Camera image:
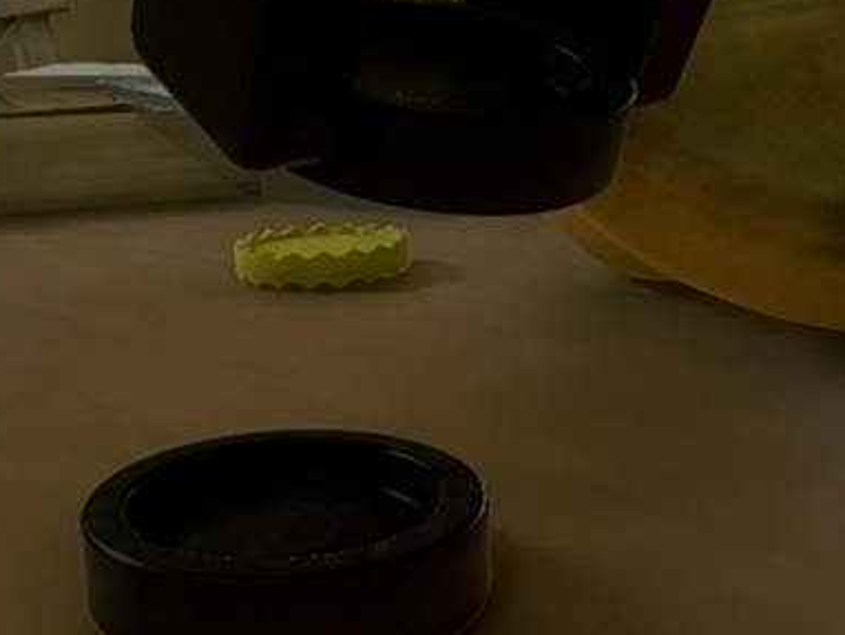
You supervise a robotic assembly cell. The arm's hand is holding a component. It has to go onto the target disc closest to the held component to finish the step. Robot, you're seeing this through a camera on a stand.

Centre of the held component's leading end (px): (418, 134)
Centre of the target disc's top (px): (281, 490)
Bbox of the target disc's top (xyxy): [78, 426, 487, 579]
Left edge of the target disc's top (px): (81, 498)
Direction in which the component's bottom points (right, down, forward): [-0.10, 0.89, 0.45]
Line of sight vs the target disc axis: 69°
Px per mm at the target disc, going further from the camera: 4.7
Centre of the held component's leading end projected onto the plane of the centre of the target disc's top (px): (434, 439)
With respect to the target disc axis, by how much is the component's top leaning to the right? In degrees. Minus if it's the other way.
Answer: 12
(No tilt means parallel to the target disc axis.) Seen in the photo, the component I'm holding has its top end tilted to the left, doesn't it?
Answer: No
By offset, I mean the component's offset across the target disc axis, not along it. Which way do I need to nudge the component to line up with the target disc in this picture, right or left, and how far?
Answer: Left, 12.6 mm
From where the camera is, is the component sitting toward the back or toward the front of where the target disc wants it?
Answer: back
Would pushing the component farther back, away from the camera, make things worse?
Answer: Yes
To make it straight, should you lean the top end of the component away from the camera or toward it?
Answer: away
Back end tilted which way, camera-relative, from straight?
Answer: Toward the camera.
